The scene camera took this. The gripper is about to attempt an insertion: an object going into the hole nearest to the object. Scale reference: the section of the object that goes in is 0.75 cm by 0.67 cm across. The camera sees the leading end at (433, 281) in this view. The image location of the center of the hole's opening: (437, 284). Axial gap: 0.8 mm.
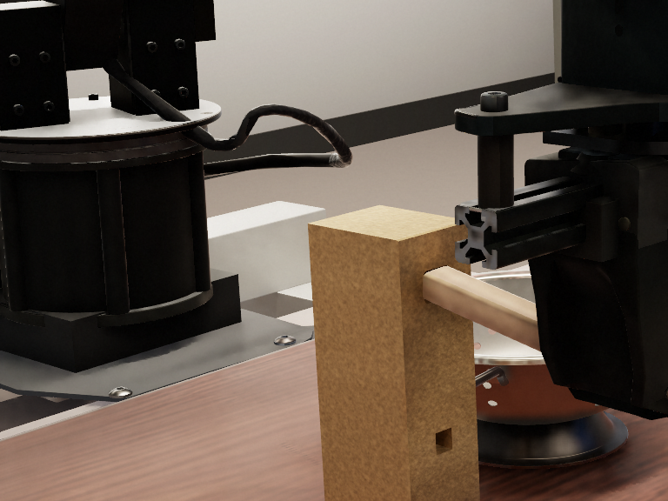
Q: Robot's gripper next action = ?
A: Tilt the object's tail end 9° toward the top of the picture and 3° nearer to the camera, pivoting on its leading end. Roll it 5° clockwise, as seen from its tail end. Shift the object 2.2 mm further from the camera. Then slide it straight in.
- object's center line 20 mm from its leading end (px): (498, 309)
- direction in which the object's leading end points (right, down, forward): [-0.67, -0.29, 0.69]
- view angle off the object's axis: 50°
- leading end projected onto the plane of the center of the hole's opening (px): (430, 280)
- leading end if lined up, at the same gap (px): (439, 284)
